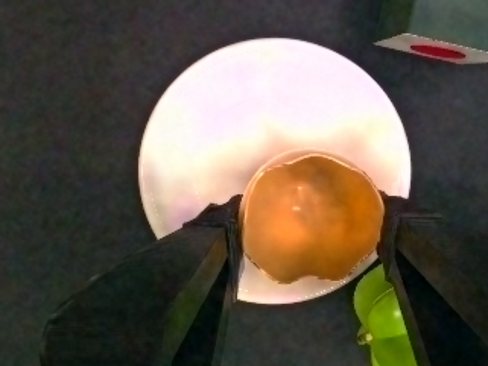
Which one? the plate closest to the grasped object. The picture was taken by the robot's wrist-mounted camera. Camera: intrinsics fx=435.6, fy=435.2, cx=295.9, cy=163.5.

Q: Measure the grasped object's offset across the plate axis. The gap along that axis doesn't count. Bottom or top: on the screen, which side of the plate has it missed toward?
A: bottom
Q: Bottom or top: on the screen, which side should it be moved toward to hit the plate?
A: top
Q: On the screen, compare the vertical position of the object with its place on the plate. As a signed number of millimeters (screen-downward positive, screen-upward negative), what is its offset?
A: +0.9 mm
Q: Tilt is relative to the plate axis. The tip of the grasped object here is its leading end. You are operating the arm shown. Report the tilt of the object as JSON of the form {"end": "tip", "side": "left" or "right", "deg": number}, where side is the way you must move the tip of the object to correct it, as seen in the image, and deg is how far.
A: {"end": "tip", "side": "right", "deg": 4}
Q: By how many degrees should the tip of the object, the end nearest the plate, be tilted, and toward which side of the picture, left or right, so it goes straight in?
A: 4° to the right
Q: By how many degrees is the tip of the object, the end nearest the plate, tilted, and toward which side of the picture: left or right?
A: 4° to the left
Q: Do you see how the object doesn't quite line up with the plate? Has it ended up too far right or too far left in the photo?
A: It's ended up too far right.
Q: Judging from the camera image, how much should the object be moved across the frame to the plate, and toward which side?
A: 7.3 mm toward the left
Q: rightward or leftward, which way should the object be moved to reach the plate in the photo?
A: leftward
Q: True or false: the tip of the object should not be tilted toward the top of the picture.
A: True
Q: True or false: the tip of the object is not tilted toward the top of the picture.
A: False
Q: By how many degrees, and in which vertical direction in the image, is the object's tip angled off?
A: 11° up
